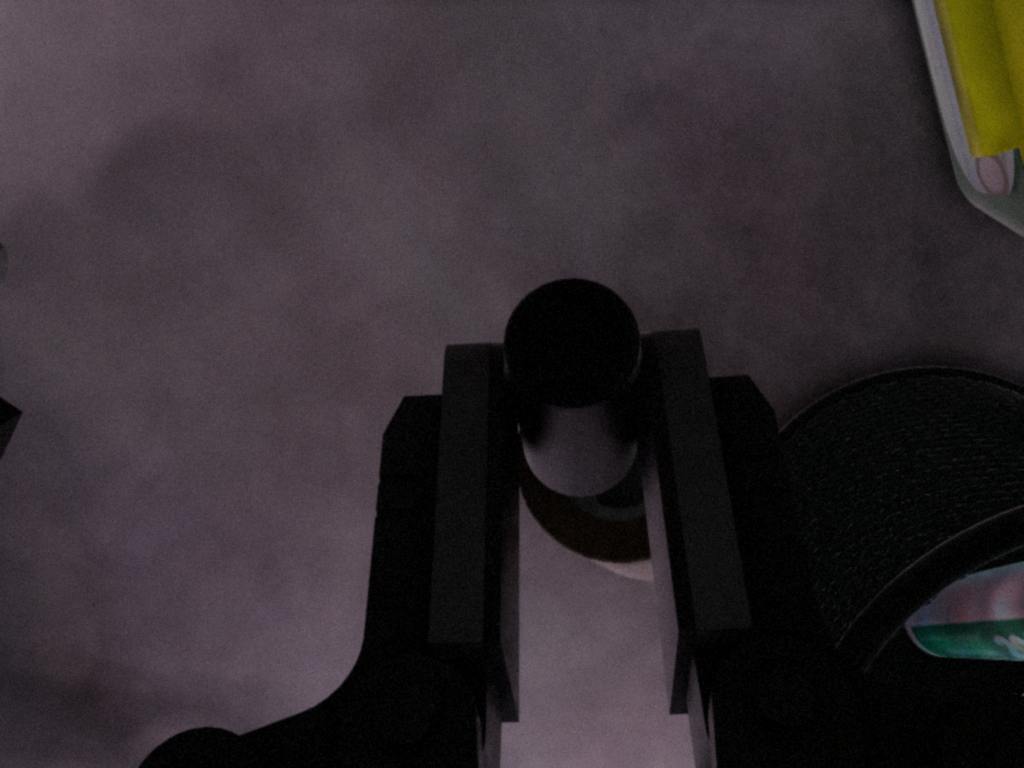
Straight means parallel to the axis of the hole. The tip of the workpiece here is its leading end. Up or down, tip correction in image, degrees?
Up 2°
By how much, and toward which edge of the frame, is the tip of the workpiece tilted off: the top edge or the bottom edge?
2° toward the bottom edge
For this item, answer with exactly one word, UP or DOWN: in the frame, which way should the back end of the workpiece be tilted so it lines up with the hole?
DOWN
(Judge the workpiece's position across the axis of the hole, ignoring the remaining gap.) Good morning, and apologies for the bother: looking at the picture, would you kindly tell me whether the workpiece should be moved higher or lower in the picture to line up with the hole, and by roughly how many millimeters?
Higher, by 2.1 mm
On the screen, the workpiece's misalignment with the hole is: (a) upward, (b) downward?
(b) downward
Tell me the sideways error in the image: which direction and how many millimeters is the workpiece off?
Left, 2.4 mm
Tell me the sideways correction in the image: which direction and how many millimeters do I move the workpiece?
Right, 2.4 mm
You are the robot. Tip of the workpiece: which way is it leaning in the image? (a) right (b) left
b
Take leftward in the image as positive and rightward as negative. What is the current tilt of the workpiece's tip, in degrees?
9°
